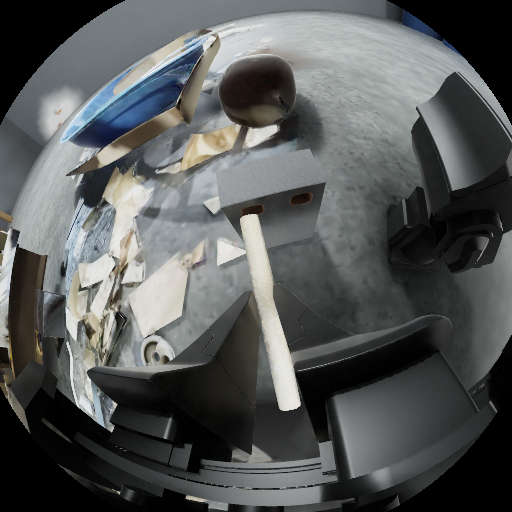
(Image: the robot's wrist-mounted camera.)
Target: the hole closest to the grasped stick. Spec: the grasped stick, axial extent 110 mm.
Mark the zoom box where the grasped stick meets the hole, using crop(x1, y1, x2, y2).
crop(190, 170, 310, 290)
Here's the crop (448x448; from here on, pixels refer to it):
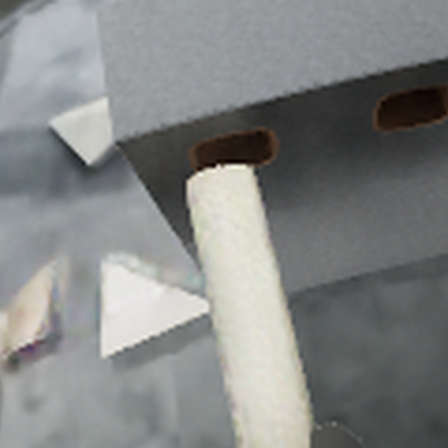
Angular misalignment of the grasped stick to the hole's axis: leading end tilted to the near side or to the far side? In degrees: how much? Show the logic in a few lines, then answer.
If it were straight, the grasped stick would be seen about 61° from end-on
It's seen about 59° from end-on
Its rear end leans 61 - 59 = 2° to the near side, so its leading end points to the far side
Answer: 2° to the far side
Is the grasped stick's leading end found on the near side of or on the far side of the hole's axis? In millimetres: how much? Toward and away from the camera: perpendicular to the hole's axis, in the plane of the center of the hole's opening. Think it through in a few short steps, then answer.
Leading end at [219, 177], hole at [234, 153]
Gap along the axis ≈ 6.3 mm
Pushed straight in, it lands at [212, 144]
Its miss has a component of 12.8 px to the near side
Scale that way ≈ 3.09 px/mm
Offset = 12.8 / 3.09 = 4.1 mm
Answer: 4.1 mm to the near side
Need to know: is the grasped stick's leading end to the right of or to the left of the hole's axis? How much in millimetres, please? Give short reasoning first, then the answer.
Leading end at [219, 177], hole at [234, 153]
Gap along the axis ≈ 6.3 mm
Pushed straight in, it lands at [212, 144]
Its miss has a component of 19.0 px left
Scale that way ≈ 5.98 px/mm
Offset = 19.0 / 5.98 = 3.2 mm
Answer: 3.2 mm left
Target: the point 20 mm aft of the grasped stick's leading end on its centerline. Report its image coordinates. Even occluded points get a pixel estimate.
[244, 289]
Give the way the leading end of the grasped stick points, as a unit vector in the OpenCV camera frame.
[-0.20, -0.92, 0.33]
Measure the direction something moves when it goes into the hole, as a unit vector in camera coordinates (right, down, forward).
[-0.20, -0.93, 0.31]
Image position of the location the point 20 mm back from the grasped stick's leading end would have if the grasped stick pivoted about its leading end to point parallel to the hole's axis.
[244, 290]
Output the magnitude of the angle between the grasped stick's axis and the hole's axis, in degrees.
1
